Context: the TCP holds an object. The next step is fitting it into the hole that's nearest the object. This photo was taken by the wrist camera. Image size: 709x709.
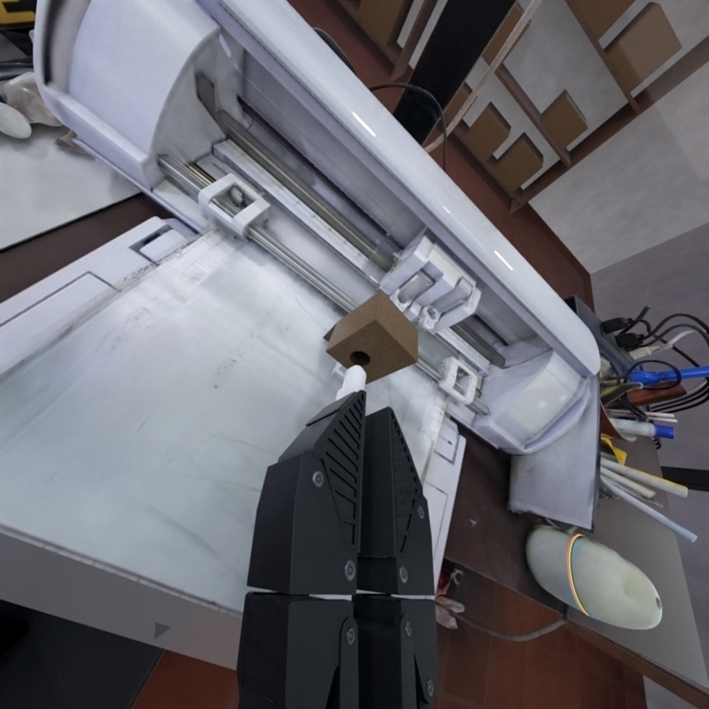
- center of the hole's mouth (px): (360, 358)
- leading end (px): (357, 367)
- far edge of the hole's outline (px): (358, 365)
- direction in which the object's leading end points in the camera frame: [0.19, -0.79, 0.59]
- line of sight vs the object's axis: 57°
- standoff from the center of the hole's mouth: 15 mm
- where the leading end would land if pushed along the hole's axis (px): (361, 353)
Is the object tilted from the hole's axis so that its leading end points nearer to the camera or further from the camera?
nearer
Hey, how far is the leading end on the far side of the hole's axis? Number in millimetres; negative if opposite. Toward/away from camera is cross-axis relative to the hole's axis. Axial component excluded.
-6
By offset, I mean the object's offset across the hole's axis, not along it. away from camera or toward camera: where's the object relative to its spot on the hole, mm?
toward camera, 6 mm
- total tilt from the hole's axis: 8°
